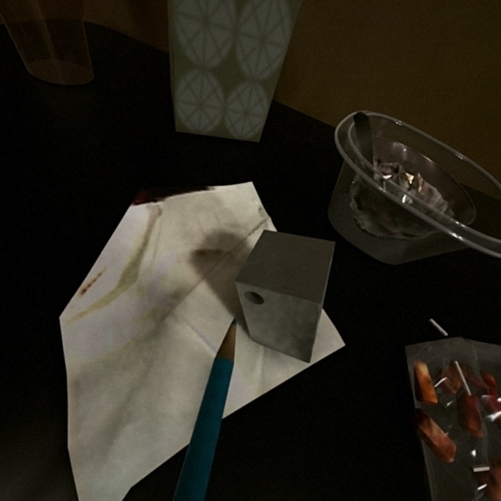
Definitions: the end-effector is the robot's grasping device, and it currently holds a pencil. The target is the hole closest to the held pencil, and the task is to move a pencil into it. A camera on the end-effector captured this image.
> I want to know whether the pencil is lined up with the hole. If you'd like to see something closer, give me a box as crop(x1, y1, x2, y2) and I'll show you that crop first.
crop(160, 250, 310, 400)
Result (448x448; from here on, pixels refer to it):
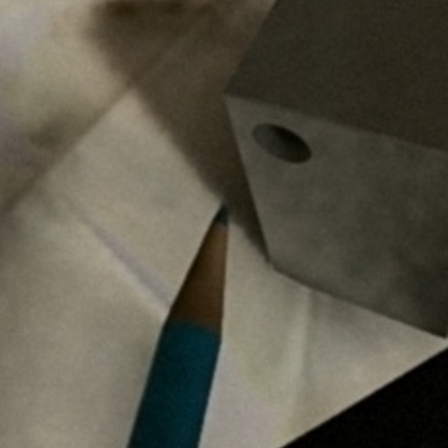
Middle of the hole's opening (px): (281, 143)
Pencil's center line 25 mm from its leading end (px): (179, 382)
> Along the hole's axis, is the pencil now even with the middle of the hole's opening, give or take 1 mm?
No
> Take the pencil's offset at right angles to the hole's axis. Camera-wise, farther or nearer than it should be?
Nearer
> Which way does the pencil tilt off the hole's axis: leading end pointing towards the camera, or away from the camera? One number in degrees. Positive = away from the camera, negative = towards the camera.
11
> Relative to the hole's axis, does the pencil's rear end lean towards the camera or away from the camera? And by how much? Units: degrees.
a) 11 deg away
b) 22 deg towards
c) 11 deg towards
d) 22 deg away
c
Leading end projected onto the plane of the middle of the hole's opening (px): (261, 124)
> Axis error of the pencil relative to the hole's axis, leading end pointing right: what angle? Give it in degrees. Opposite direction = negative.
-11
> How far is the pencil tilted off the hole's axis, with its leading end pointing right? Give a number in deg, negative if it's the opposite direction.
-11
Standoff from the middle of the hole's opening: 11 mm
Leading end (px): (228, 190)
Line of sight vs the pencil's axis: 57 deg
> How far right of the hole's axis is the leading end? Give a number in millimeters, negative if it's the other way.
-4
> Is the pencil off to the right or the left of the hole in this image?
The left
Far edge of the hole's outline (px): (274, 156)
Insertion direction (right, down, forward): [0.39, -0.68, 0.62]
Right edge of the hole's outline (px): (310, 158)
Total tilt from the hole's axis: 16 deg
